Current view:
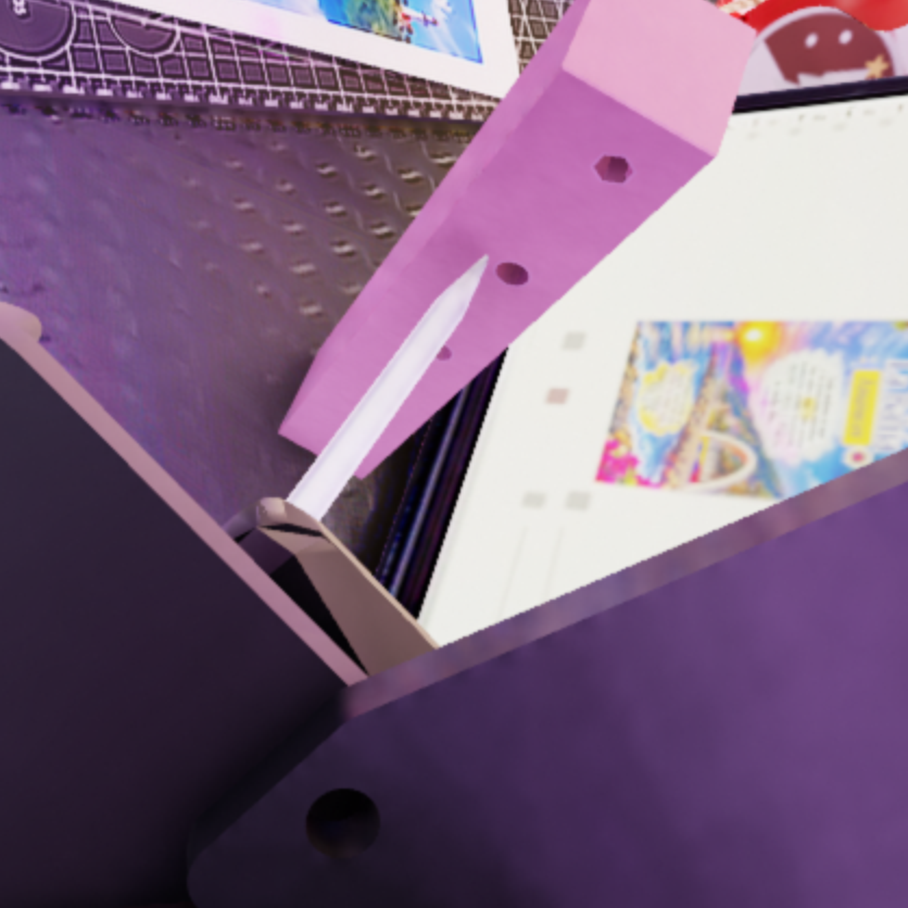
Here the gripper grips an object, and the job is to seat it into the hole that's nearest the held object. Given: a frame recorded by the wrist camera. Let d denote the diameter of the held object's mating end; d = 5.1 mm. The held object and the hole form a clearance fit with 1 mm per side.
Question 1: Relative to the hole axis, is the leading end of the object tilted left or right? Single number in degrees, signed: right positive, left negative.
+8
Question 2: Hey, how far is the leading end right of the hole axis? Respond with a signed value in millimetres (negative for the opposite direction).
-6.2
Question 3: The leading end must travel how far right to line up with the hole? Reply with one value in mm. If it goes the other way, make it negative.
+6.2
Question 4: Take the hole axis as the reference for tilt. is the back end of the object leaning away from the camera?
no
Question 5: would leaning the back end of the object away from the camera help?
yes
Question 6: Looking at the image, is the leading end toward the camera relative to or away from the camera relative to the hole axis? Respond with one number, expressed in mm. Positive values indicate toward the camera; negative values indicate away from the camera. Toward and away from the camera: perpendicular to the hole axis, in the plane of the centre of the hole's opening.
+2.8
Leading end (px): [486, 257]
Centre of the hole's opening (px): [512, 273]
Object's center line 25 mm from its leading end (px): [437, 325]
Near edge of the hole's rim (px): [516, 263]
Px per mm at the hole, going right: 4.8
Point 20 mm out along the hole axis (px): [482, 346]
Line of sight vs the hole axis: 51°
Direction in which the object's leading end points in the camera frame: [0.52, -0.62, 0.59]
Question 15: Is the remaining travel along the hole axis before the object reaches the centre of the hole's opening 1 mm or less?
Yes
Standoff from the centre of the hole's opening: 0.6 mm
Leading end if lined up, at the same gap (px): [511, 275]
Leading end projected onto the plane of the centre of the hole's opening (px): [487, 255]
